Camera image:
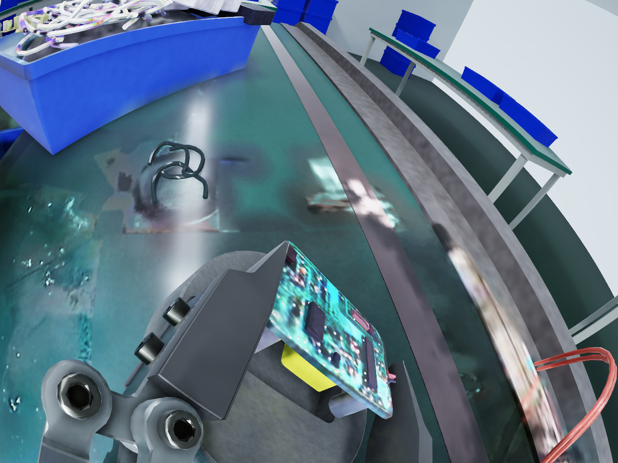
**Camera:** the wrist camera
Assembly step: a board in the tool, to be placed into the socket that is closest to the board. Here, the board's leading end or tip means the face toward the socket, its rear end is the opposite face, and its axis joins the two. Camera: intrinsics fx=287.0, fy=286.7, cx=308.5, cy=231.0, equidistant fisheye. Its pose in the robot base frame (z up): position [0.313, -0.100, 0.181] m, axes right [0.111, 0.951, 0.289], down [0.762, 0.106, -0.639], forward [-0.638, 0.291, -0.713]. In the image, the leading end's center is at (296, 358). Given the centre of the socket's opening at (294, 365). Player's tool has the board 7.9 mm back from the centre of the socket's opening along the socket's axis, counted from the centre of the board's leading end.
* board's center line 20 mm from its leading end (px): (341, 335)
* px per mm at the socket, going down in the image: 2.5
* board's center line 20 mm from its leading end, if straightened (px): (341, 340)
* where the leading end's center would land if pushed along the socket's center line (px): (281, 363)

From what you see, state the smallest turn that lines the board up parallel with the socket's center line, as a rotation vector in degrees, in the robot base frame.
[4, 5, -3]

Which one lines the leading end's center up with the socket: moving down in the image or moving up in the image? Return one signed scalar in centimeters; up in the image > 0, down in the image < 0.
-0.24

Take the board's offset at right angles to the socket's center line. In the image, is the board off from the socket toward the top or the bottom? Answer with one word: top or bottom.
top

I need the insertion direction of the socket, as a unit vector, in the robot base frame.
[0.03, -0.52, -0.86]

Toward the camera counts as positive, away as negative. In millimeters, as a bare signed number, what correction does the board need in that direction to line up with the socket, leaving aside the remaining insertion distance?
-6.5

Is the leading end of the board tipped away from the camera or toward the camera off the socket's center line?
toward

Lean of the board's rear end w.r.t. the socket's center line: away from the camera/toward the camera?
away

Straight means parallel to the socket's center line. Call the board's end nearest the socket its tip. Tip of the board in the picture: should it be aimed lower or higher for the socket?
higher

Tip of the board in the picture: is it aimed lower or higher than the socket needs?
lower

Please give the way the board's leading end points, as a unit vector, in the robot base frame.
[0.14, -0.56, -0.81]
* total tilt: 7 degrees
